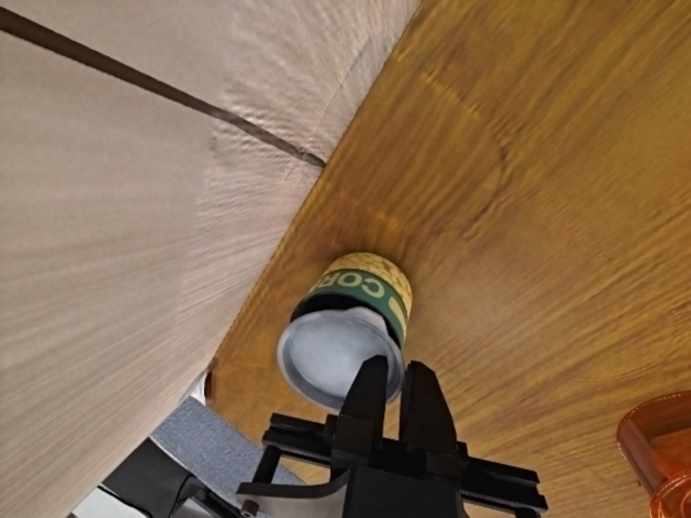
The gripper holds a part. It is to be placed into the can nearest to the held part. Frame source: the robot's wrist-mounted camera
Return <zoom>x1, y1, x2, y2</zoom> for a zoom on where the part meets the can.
<zoom>250, 240, 440, 430</zoom>
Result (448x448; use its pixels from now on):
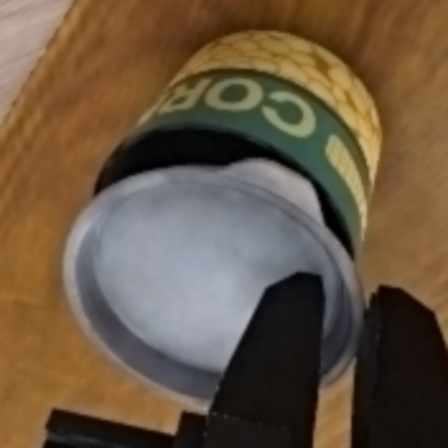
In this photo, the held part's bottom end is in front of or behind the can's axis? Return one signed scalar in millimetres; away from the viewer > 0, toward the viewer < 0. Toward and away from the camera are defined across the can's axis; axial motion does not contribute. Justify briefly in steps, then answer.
Leading end at (215, 274), can at (216, 243)
Gap along the axis ≈ 6.3 mm
Pushed straight in, it lands at (224, 255)
Its miss has a component of 7.3 px away from the viewer
Scale that way ≈ 3.12 px/mm
Offset = 7.3 / 3.12 = 2.3 mm
So: 2.3
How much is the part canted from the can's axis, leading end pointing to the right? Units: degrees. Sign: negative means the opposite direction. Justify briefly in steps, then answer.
Leading end at (215, 274)
10 mm back along its center line: (205, 307)
If it were straight, that would be at (200, 307)
The difference has a component of 4.4 px to the right
At about 4.73 px/mm, that's 4.4 / 4.73 = 0.9 mm
Its tail end leans asin(0.9 / 10) = 5° that way, so its leading end points to the left
So: -5
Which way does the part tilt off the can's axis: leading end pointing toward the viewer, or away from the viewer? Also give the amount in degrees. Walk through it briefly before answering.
Leading end at (215, 274)
10 mm back along its center line: (205, 307)
If it were straight, that would be at (200, 307)
The difference has a component of 1.8 px toward the viewer
At about 3.23 px/mm, that's 1.8 / 3.23 = 0.6 mm
Its tail end leans asin(0.6 / 10) = 3° that way, so its leading end points away from the viewer
So: 3 degrees away
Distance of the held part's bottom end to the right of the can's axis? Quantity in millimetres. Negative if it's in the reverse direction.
2.7
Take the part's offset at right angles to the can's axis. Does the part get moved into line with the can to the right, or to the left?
left
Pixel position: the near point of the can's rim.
(261, 145)
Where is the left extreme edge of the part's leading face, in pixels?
(96, 223)
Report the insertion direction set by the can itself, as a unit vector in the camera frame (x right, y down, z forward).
[0.30, -0.40, 0.86]
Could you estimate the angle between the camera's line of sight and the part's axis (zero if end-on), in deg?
44
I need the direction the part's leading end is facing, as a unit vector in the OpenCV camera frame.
[0.20, -0.39, 0.90]
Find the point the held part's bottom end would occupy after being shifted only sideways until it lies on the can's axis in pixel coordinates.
(207, 262)
